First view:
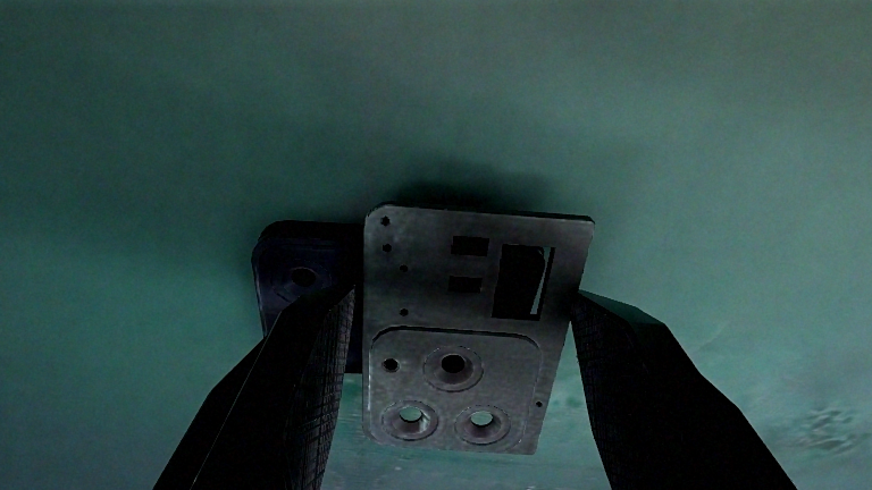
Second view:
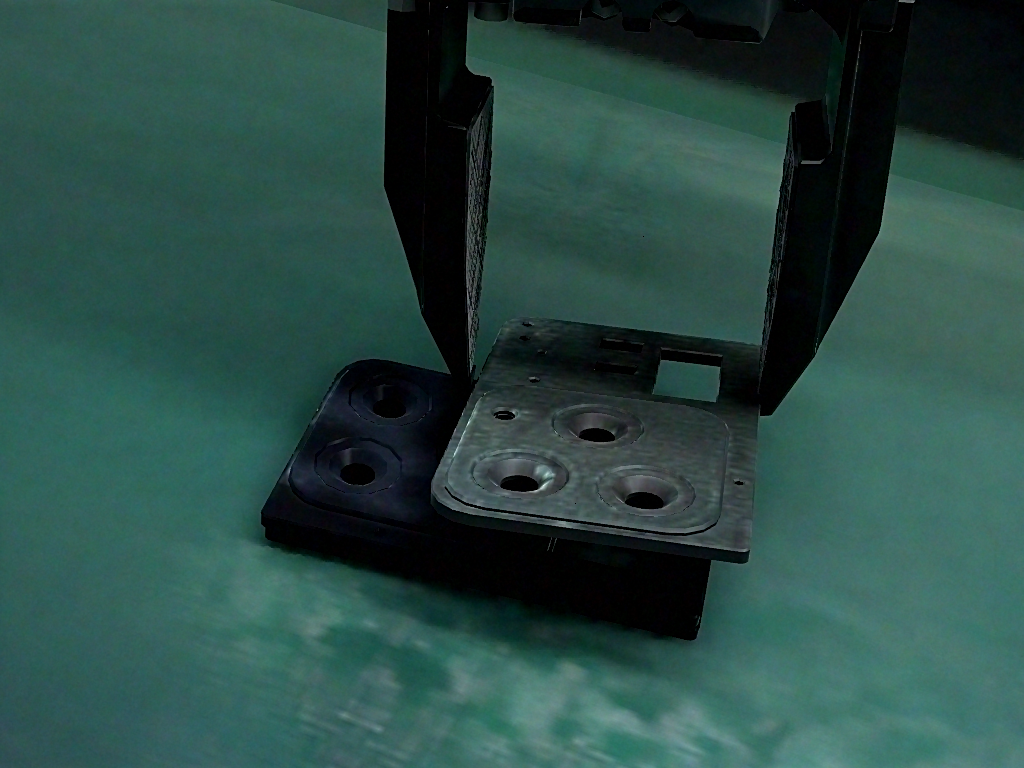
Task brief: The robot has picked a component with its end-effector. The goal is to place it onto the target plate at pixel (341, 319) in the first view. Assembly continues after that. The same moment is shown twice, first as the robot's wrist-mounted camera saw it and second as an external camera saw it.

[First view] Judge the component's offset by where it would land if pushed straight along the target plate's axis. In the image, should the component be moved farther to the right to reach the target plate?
No

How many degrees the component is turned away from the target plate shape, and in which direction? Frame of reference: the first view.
1.9° counterclockwise

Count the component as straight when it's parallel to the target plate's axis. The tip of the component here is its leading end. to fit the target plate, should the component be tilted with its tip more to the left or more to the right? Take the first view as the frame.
left

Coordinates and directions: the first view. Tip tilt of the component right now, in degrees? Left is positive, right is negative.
-4.7°

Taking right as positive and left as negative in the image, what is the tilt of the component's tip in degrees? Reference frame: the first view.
4.7°

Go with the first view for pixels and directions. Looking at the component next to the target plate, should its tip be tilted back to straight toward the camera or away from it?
Its tip should be tilted back toward the camera.

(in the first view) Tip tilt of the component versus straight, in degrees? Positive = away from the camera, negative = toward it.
+9.1°

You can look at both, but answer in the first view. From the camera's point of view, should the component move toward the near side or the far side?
Toward the far side.
